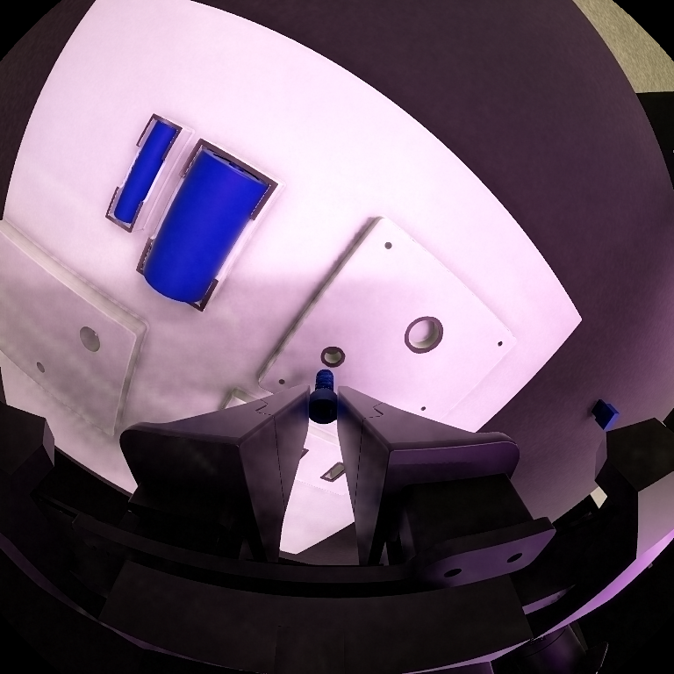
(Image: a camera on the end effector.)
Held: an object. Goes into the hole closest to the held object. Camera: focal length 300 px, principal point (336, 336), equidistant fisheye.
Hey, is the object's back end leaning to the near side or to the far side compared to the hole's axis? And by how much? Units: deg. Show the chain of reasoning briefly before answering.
If it were straight, the object would be seen about 36° from end-on
It's seen about 30° from end-on
Its back end leans 36 - 30 = 6° to the near side, so its leading end points to the far side
Final answer: 6 deg to the near side

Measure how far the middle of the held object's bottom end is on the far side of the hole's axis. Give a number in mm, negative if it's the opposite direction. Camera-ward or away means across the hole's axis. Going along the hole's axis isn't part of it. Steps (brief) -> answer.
Leading end at (325, 376), hole at (332, 357)
Gap along the axis ≈ 15.3 mm
Pushed straight in, it lands at (324, 359)
Its miss has a component of 1.9 px to the far side
Scale that way ≈ 1.63 px/mm
Offset = 1.9 / 1.63 = 1.2 mm
Final answer: +1.2

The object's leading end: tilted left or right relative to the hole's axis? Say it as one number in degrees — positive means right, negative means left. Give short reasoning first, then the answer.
Leading end at (325, 376)
20 mm back along its center line: (323, 400)
If it were straight, that would be at (326, 404)
The difference has a component of 2.3 px left
At about 2.38 px/mm, that's 2.3 / 2.38 = 1.0 mm
Its back end leans asin(1.0 / 20) = 3° that way, so its leading end points right
Final answer: +3
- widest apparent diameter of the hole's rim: 17 px
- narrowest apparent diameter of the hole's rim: 14 px
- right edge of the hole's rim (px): (341, 356)
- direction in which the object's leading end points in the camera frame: [-0.01, -0.38, 0.92]
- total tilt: 6 deg
